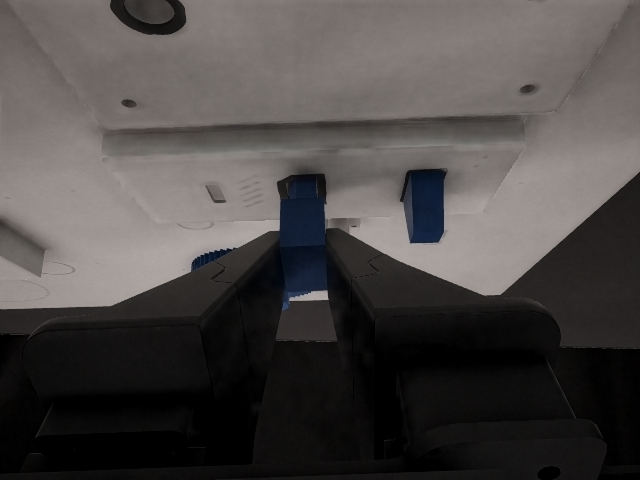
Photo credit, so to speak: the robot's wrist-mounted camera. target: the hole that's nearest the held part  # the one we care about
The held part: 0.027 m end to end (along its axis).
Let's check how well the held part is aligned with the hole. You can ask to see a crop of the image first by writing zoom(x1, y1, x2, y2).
zoom(170, 130, 380, 340)
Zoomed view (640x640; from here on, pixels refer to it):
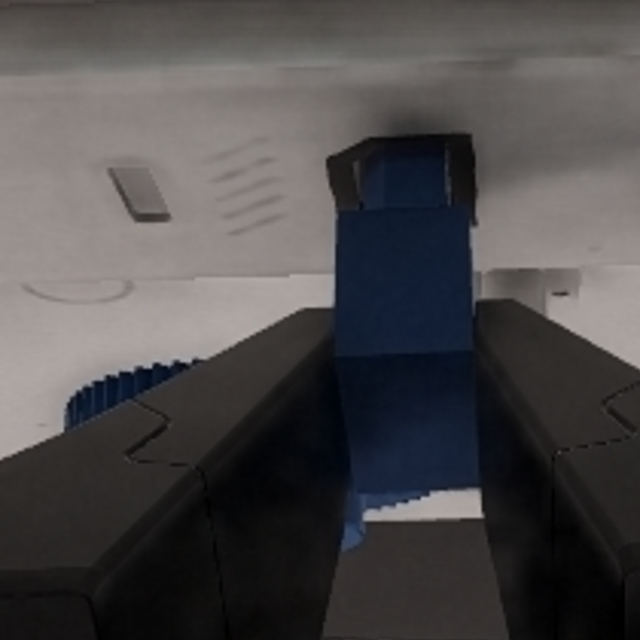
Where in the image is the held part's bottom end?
[410, 201]
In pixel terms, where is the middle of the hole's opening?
[403, 185]
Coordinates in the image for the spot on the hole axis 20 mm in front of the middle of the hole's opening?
[406, 370]
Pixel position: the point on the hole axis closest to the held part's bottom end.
[404, 228]
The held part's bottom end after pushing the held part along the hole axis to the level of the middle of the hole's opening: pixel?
[409, 157]
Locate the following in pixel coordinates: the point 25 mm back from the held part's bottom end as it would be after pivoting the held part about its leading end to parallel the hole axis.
[413, 447]
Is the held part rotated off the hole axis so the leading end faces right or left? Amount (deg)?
0°
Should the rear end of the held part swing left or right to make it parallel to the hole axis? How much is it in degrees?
0°
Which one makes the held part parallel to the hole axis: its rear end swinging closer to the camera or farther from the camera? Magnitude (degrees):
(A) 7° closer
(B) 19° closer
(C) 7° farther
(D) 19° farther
D
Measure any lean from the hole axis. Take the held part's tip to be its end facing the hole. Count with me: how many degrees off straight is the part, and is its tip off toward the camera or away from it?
19 degrees, away from the camera.
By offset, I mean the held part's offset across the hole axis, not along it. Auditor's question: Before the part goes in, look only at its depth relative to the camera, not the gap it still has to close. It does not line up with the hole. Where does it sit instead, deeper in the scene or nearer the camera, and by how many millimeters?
Nearer the camera, 6.7 mm
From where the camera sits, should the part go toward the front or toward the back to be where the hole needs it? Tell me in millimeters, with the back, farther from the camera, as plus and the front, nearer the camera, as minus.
+6.7 mm
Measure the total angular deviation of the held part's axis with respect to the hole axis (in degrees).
19°
